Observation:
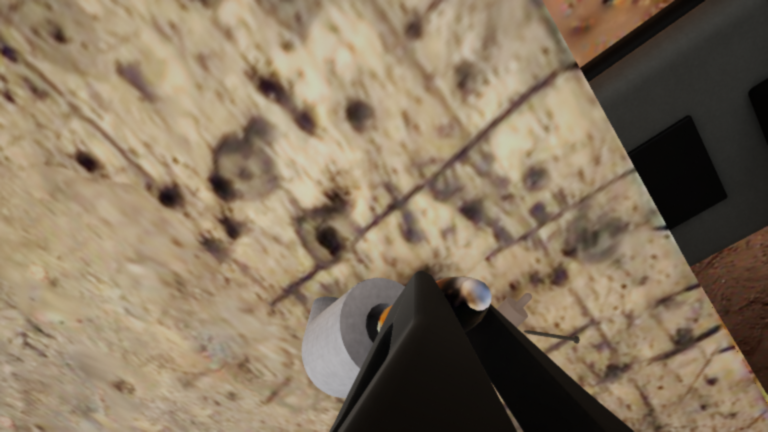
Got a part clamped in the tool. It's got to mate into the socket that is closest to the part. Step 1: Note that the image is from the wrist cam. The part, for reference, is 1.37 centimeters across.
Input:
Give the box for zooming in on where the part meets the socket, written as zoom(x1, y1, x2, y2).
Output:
zoom(300, 150, 560, 410)
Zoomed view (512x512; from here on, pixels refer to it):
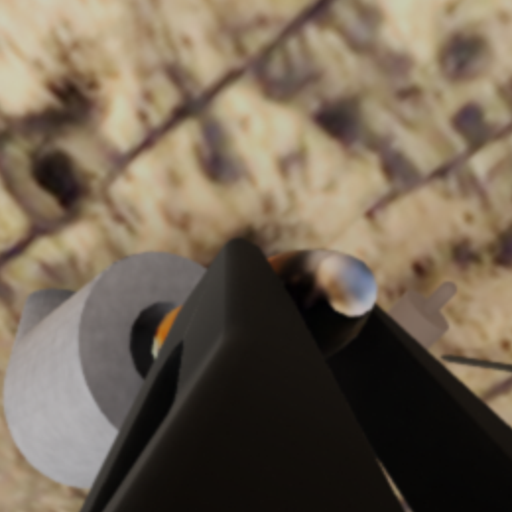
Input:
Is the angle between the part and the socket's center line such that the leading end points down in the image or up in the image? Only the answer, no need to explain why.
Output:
up
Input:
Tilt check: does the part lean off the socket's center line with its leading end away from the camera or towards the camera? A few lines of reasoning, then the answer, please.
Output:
If it were straight, the part would be seen about 34° from end-on
It's seen about 20° from end-on
Its tail end leans 34 - 20 = 14° towards the camera, so its leading end points away from the camera
Answer: away
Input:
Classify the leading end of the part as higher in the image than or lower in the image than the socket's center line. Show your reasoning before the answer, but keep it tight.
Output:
Leading end at (193, 349), socket at (172, 347)
Gap along the axis ≈ 5.5 mm
Pushed straight in, it lands at (176, 358)
Its miss has a component of 11.3 px down in the image
Scale that way ≈ 6.59 px/mm
Offset = 11.3 / 6.59 = 1.7 mm
Answer: lower
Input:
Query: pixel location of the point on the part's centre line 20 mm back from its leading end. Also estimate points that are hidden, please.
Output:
(244, 330)
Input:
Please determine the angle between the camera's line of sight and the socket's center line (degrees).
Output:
32
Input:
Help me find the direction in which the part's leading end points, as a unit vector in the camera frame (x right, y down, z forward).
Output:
[-0.30, 0.37, 0.88]
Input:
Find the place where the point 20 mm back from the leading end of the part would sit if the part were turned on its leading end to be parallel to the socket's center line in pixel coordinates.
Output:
(269, 310)
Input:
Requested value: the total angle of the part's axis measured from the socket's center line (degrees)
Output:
14
